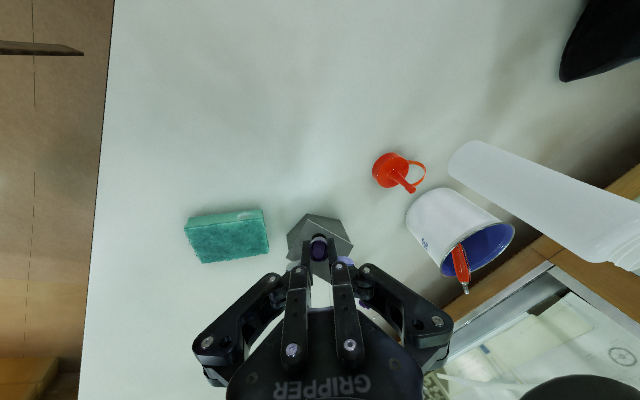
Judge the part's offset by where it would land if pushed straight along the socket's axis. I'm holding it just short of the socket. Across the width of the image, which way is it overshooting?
To the right.
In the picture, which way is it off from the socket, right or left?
right
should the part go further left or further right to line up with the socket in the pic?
further left
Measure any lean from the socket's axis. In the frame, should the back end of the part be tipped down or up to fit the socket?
up
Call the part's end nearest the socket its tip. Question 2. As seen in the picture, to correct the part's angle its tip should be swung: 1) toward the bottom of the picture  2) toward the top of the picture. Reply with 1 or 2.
1
